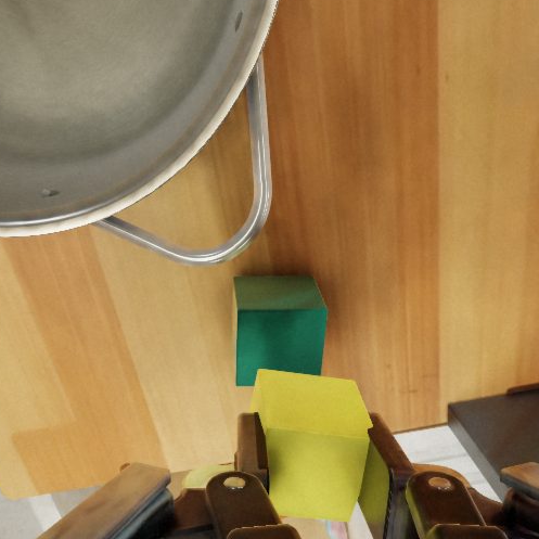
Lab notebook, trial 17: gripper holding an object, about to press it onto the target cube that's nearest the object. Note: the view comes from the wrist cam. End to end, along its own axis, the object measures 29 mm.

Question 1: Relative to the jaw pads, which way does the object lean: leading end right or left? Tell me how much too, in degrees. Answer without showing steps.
Right, 1 degree
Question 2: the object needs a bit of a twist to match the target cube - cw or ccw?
ccw
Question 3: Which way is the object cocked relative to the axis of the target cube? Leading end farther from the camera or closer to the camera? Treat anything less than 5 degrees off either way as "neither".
neither
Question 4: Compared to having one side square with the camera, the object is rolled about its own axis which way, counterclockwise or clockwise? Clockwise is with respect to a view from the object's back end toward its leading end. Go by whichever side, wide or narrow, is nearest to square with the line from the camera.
Clockwise
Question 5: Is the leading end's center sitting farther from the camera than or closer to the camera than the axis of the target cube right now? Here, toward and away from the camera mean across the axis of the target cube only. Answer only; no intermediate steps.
Farther
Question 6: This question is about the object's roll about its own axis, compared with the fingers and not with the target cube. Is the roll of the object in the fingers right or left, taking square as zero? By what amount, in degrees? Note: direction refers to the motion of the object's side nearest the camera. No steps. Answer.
Right, 8 degrees
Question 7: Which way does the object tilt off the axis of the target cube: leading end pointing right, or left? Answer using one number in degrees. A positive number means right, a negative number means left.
0
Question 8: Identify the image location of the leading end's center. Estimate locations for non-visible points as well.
(296, 414)
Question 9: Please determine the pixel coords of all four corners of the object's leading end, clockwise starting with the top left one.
(257, 367), (355, 379), (330, 456), (240, 446)
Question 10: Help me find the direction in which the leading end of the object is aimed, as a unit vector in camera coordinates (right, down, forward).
[-0.03, -0.53, 0.85]
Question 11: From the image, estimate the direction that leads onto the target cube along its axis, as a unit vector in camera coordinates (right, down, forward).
[-0.04, -0.53, 0.85]
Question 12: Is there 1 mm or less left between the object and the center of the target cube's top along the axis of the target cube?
No
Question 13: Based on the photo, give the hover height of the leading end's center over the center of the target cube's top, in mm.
26.7 mm
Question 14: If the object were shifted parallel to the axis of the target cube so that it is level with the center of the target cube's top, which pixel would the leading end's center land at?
(285, 368)
